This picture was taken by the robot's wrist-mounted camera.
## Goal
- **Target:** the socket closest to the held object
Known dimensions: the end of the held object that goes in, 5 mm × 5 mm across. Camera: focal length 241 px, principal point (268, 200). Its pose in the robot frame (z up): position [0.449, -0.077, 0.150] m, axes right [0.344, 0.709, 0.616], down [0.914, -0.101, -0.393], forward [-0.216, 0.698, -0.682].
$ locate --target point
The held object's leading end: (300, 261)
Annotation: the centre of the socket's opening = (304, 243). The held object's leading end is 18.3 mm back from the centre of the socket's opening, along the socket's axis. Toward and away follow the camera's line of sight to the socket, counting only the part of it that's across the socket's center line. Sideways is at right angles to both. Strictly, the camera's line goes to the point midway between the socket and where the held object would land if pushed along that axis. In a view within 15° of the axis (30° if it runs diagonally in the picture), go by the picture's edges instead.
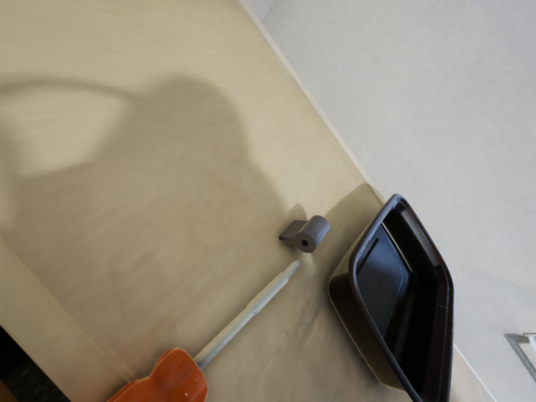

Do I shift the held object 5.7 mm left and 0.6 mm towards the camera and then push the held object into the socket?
Not yet. Tilt the held object's back end 6° right, pivoting on its leading end. Roll it 14° counterclockwise, as seen from its back end. Then make that move, and push it straight in.

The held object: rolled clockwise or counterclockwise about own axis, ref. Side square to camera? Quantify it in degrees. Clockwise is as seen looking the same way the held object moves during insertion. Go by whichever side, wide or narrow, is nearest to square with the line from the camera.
Unclear from this view: somewhere between 13° clockwise and 41° counterclockwise. I'd look again from closer, or from another side.

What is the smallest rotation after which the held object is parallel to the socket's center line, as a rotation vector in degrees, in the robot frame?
[-2, -1, 6]

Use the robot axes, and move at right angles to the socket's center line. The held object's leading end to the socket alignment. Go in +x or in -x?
-x

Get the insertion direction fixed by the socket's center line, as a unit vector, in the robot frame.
[-0.35, 0.94, 0.00]
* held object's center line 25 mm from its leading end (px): (281, 279)
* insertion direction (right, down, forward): [0.54, -0.41, 0.73]
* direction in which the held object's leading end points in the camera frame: [0.62, -0.35, 0.71]
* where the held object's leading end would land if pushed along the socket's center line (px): (309, 247)
